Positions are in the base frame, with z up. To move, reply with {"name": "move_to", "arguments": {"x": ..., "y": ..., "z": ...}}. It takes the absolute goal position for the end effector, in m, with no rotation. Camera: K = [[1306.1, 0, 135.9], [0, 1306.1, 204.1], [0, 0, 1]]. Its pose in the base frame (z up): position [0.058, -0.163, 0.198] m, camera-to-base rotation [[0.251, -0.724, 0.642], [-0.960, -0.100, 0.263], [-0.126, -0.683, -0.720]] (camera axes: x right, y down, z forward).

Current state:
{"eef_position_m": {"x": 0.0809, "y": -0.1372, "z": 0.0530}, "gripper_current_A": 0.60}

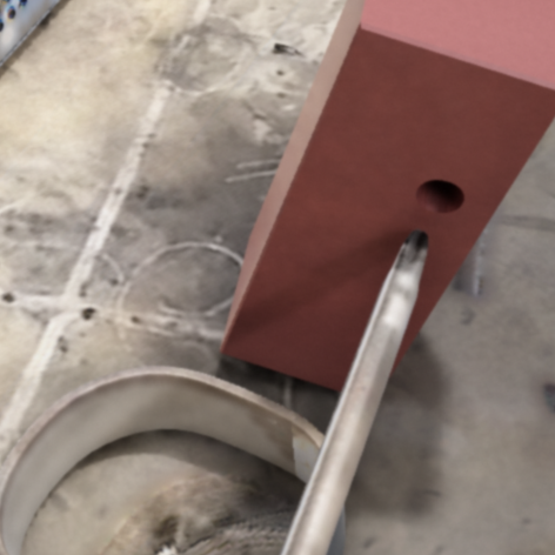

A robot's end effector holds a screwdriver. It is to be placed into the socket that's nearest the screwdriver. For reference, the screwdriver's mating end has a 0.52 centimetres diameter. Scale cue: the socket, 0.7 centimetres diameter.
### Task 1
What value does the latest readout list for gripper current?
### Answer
0.60 A
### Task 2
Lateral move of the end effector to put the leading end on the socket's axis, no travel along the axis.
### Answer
{"name": "move_to", "arguments": {"x": 0.0809, "y": -0.1396, "z": 0.0600}}
